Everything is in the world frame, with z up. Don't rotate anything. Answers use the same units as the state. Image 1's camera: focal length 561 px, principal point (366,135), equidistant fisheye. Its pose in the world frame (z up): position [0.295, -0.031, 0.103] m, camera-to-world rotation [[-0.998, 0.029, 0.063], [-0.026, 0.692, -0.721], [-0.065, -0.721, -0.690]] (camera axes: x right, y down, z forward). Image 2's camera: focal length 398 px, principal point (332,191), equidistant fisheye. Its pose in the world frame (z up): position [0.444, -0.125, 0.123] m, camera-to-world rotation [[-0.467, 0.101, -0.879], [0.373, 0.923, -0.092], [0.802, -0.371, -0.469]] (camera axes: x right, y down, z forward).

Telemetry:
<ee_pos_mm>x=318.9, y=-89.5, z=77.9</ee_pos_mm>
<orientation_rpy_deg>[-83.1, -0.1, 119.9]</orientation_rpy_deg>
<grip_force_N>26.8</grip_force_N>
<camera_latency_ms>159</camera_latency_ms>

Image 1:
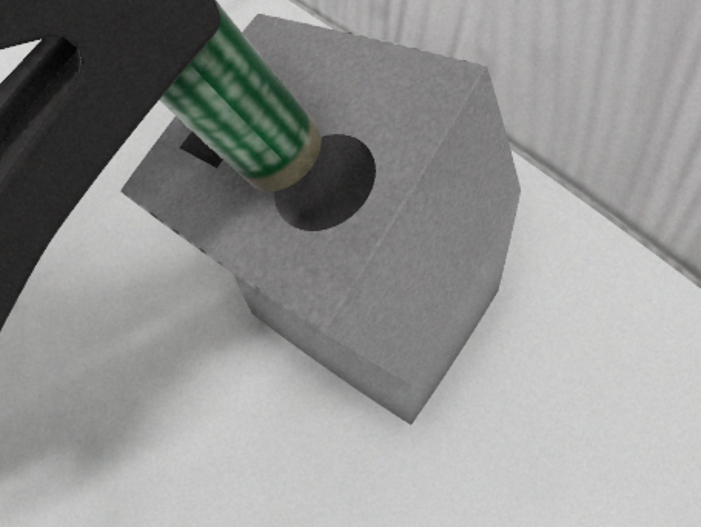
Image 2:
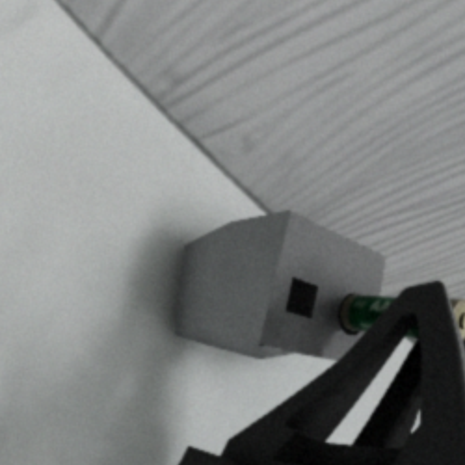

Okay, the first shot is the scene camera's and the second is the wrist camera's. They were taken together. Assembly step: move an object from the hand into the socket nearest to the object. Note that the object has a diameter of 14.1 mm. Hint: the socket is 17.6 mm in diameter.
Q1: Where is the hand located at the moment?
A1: x=318.9, y=-89.5, z=77.9
